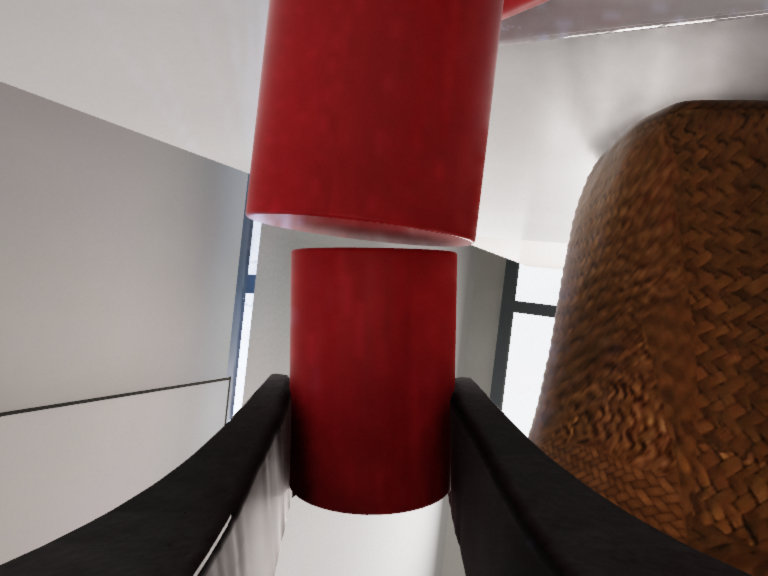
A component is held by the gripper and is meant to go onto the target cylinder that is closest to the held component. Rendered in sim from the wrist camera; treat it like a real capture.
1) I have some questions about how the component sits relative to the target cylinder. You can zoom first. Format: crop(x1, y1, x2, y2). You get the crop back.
crop(240, 140, 660, 560)
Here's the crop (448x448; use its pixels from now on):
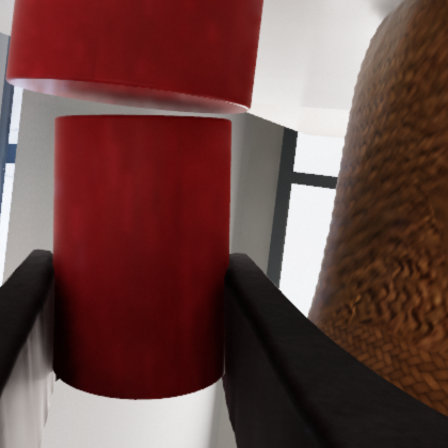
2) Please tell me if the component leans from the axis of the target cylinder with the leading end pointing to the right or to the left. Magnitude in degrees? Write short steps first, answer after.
Leading end at (143, 118)
30 mm back along its center line: (141, 268)
If it were straight, that would be at (125, 267)
The difference has a component of 15.2 px to the right
At about 4.99 px/mm, that's 15.2 / 4.99 = 3.0 mm
Its back end leans asin(3.0 / 30) = 6° that way, so its leading end points to the left
So: left, 6°
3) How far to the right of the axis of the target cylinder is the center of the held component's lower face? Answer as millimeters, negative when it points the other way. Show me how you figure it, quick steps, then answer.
Leading end at (143, 118), target cylinder at (129, 98)
Gap along the axis ≈ 3.1 mm
Pushed straight on, it lands at (145, 103)
Its miss has a component of 16.3 px to the right
Scale that way ≈ 5.19 px/mm
Offset = 16.3 / 5.19 = 3.1 mm
So: 3.1
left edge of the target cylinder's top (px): (7, 83)
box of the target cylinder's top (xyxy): [5, 78, 250, 114]
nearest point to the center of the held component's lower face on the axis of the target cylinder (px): (127, 114)
